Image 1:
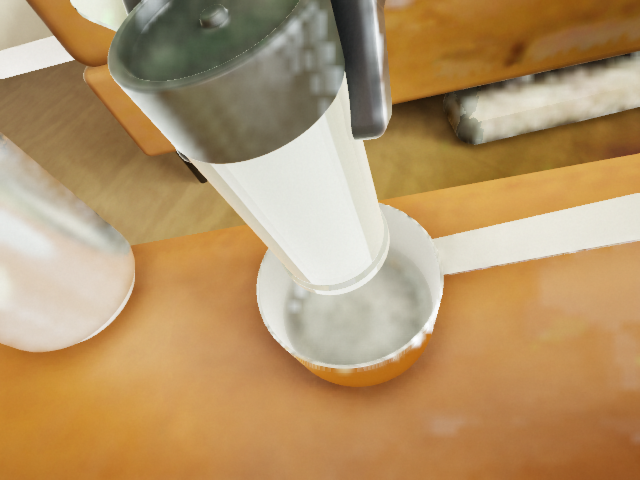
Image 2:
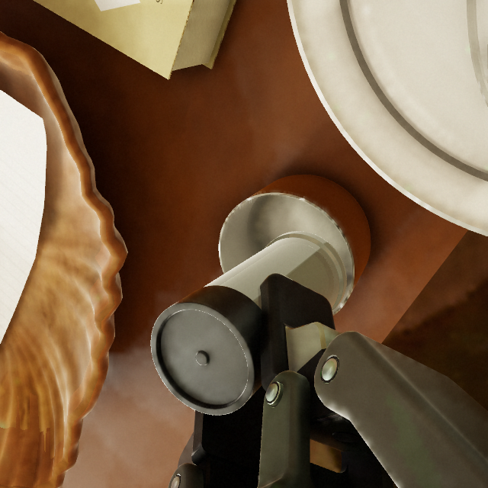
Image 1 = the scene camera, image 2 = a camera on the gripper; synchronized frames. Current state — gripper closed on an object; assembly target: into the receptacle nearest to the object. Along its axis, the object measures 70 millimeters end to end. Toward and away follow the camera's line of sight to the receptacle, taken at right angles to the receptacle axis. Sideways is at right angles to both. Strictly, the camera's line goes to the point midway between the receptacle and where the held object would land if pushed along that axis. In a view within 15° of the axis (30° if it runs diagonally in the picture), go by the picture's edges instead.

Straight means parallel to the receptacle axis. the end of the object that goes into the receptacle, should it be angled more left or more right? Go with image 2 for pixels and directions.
left
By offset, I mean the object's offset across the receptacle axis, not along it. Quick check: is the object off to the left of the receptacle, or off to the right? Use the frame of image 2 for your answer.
It's off to the right.
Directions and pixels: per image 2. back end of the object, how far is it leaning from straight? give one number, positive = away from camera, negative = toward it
-3.6°
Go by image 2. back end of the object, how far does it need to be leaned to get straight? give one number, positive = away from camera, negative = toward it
+3.6°
